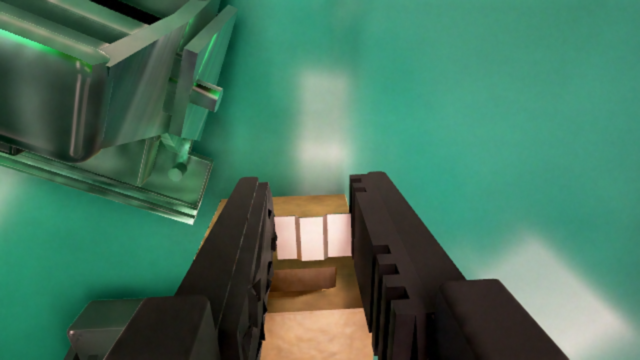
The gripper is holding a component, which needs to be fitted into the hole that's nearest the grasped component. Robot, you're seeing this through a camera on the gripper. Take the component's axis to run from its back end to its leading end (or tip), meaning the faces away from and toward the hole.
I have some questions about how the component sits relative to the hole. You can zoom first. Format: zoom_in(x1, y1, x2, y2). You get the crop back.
zoom_in(160, 50, 470, 360)
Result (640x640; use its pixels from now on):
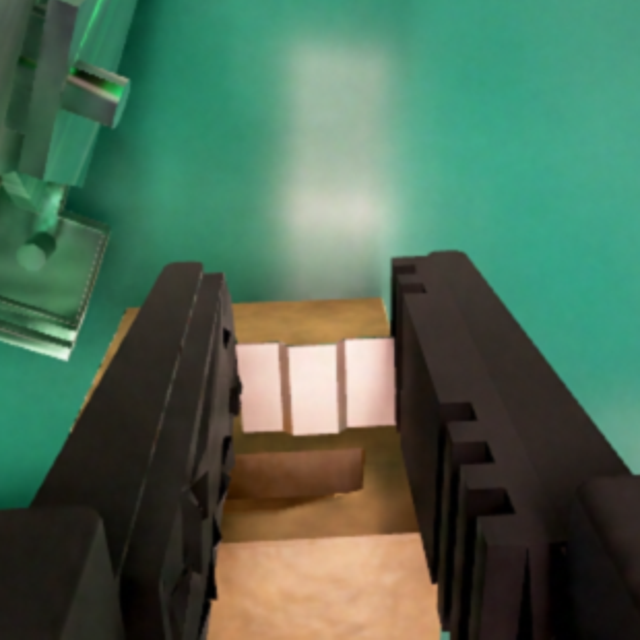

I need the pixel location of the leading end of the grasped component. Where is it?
(322, 425)

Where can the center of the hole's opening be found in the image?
(256, 481)

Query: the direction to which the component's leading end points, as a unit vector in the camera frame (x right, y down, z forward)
[0.03, 0.92, 0.38]

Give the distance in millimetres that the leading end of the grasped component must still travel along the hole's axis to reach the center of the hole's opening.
4.3 mm

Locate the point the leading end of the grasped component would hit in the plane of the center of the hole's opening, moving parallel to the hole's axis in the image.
(323, 458)

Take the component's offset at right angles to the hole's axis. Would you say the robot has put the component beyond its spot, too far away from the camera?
Yes

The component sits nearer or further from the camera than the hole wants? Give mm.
Further, 2.8 mm.

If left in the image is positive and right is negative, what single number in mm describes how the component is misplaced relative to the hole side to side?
-7.0 mm

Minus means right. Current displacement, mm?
-7.0 mm

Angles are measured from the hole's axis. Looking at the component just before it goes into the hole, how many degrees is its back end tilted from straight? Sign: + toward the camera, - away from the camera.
-1.9°

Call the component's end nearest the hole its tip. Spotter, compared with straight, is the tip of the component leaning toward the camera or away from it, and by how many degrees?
Toward the camera, 1.9°

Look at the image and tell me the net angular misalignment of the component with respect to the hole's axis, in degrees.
1.9°
